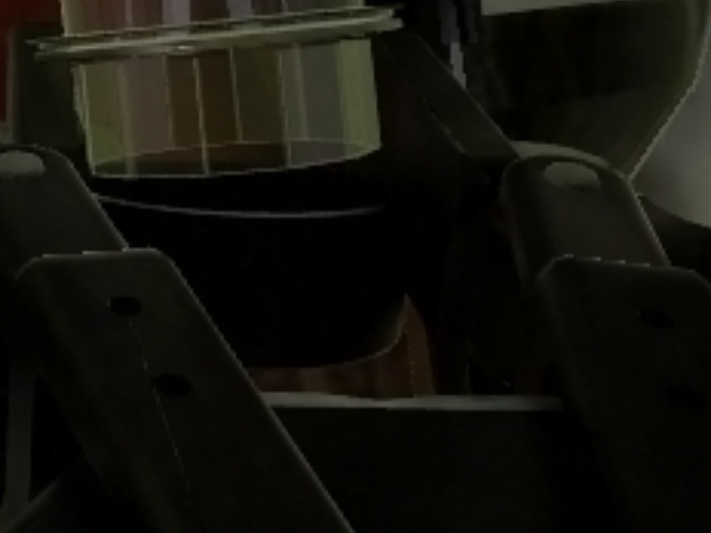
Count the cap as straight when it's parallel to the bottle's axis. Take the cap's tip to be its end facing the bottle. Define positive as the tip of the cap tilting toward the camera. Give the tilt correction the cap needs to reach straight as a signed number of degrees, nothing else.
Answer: -2
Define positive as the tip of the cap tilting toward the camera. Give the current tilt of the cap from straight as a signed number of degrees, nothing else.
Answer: 2
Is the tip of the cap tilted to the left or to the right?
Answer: The tip is tilted to the right.
